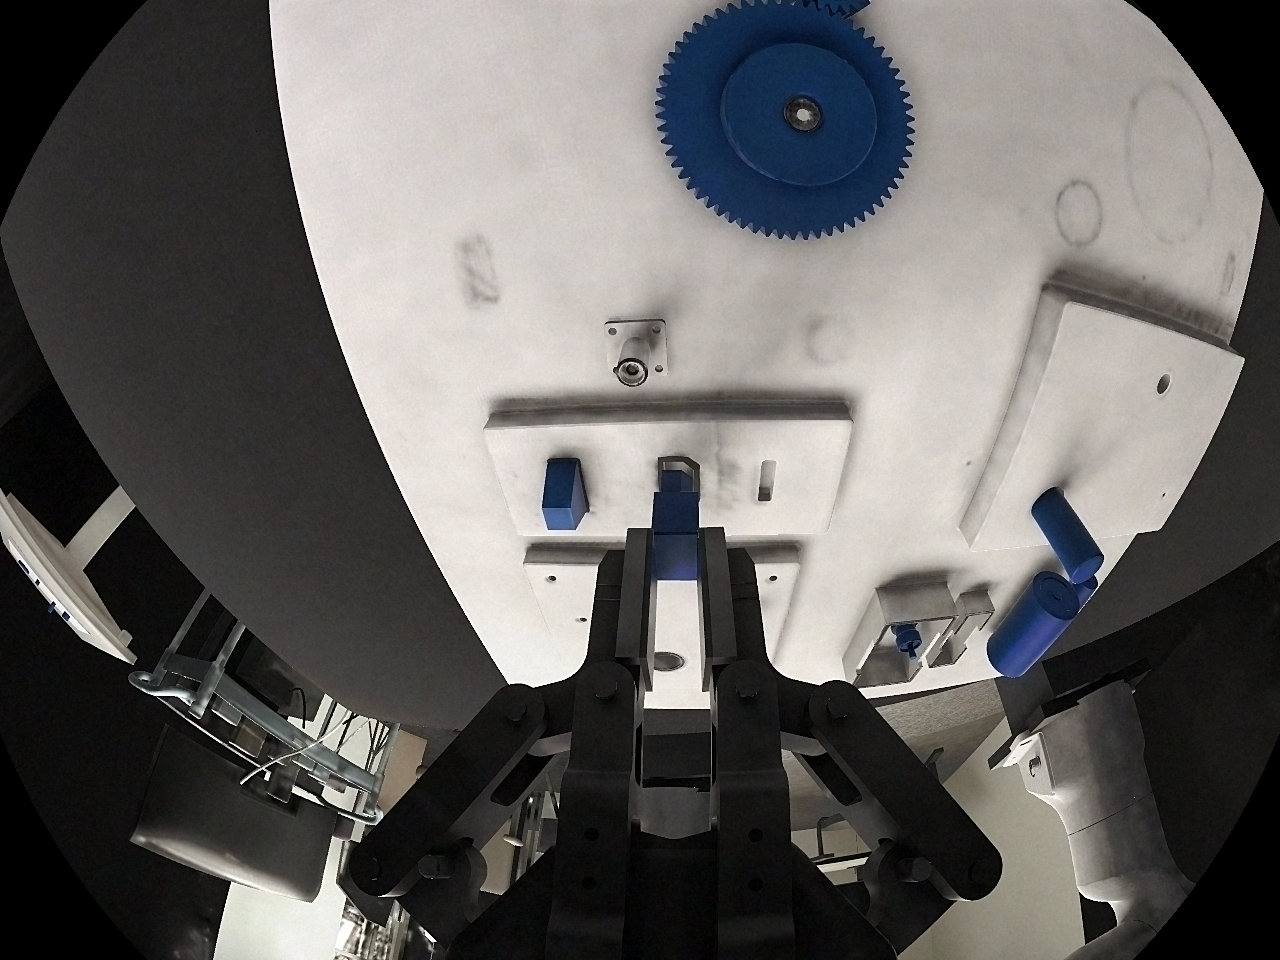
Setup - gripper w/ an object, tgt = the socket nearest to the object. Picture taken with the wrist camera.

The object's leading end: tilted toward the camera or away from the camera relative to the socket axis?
Toward
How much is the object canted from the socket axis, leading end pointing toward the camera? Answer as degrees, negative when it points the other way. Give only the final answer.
4
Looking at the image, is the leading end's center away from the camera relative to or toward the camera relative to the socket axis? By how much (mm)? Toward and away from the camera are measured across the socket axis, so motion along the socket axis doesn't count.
5.4 mm toward
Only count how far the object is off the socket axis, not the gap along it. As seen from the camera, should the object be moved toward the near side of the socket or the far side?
far
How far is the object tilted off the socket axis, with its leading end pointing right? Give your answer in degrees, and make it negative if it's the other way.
1
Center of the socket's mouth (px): (679, 484)
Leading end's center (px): (678, 491)
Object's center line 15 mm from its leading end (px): (677, 529)
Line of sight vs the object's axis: 44°
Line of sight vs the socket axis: 40°
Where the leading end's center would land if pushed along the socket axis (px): (678, 471)
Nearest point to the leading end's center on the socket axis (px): (678, 504)
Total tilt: 4°
